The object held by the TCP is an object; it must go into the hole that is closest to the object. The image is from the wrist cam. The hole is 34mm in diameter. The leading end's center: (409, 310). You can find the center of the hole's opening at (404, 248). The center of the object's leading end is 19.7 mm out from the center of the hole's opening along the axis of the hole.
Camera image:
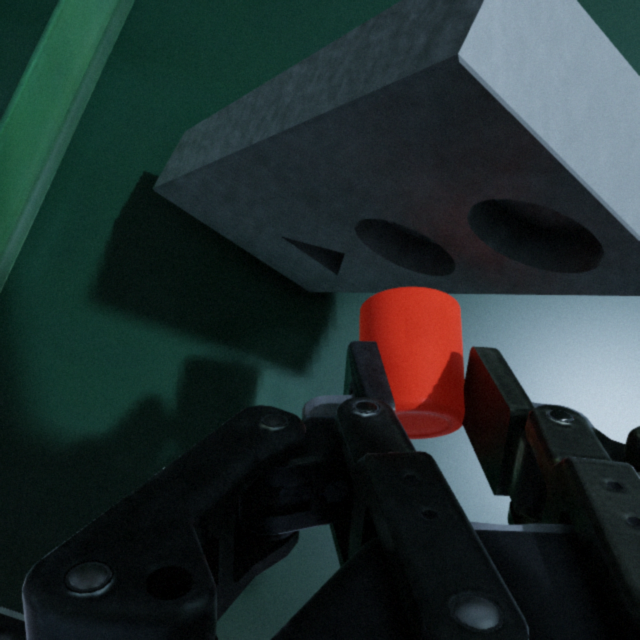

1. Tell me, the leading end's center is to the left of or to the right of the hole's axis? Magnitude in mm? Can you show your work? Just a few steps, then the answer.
Leading end at (409, 310), hole at (404, 248)
Gap along the axis ≈ 19.7 mm
Pushed straight in, it lands at (435, 253)
Its miss has a component of 30.4 px to the right
Scale that way ≈ 3.27 px/mm
Offset = 30.4 / 3.27 = 9.3 mm
Final answer: right, 9.3 mm

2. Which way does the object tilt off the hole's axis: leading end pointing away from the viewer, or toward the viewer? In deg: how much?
away, 15°

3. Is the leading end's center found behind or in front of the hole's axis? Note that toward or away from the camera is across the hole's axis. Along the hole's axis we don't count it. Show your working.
Leading end at (409, 310), hole at (404, 248)
Gap along the axis ≈ 19.7 mm
Pushed straight in, it lands at (435, 253)
Its miss has a component of 8.8 px toward the viewer
Scale that way ≈ 1.18 px/mm
Offset = 8.8 / 1.18 = 7.5 mm
Final answer: in front
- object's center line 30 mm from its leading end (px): (411, 407)
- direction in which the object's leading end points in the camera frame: [0.04, -0.89, 0.45]
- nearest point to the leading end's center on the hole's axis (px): (378, 303)
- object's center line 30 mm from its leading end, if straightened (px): (367, 402)
